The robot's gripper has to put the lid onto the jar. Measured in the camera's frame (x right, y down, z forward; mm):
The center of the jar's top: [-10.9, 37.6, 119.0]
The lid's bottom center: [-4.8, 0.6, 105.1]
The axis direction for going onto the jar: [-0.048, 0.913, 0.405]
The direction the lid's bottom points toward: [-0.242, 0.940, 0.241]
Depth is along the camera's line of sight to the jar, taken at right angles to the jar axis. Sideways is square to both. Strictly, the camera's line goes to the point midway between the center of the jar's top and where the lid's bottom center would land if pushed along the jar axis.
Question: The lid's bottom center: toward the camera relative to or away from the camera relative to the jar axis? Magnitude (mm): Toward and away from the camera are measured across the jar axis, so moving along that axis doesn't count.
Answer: away, 2 mm

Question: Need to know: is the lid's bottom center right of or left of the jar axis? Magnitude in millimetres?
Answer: right, 4 mm

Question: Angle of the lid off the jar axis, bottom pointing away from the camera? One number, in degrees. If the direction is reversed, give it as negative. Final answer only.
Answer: -9

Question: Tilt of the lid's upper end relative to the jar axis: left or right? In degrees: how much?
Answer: right, 12 degrees
